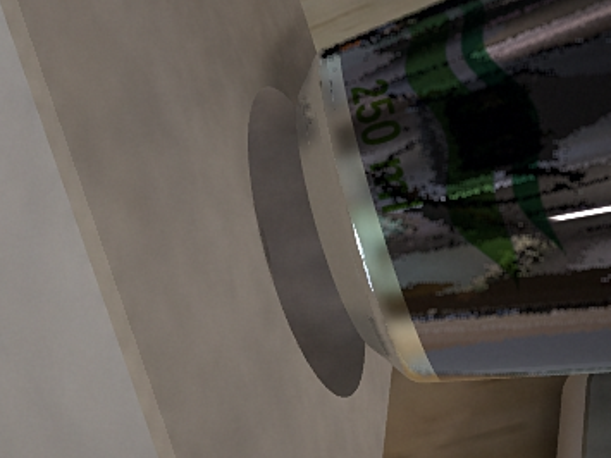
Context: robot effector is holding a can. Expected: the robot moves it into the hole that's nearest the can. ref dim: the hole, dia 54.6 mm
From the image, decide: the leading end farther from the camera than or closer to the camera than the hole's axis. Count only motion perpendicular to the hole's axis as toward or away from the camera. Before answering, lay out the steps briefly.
Leading end at (343, 213), hole at (316, 231)
Gap along the axis ≈ 6.3 mm
Pushed straight in, it lands at (307, 221)
Its miss has a component of 6.2 px closer to the camera
Scale that way ≈ 1.52 px/mm
Offset = 6.2 / 1.52 = 4.1 mm
Answer: Closer
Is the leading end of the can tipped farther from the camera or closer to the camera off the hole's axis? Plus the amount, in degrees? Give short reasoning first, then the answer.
If it were straight, the can would be seen about 79° from end-on
It's seen about 80° from end-on
Its back end leans 80 - 79 = 1° farther from the camera, so its leading end points closer to the camera
Answer: 1° closer
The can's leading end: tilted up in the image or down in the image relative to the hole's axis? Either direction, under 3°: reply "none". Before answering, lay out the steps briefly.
Leading end at (343, 213)
30 mm back along its center line: (568, 160)
If it were straight, that would be at (569, 160)
The difference has a component of 0.1 px up in the image
At about 7.53 px/mm, that's 0.1 / 7.53 = 0.0 mm
Its back end leans asin(0.0 / 30) = 0° that way
Answer: none
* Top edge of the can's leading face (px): (307, 83)
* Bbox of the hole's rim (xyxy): [247, 86, 364, 397]
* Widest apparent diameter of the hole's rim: 320 px
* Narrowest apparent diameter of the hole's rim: 86 px
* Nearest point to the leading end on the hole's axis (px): (351, 223)
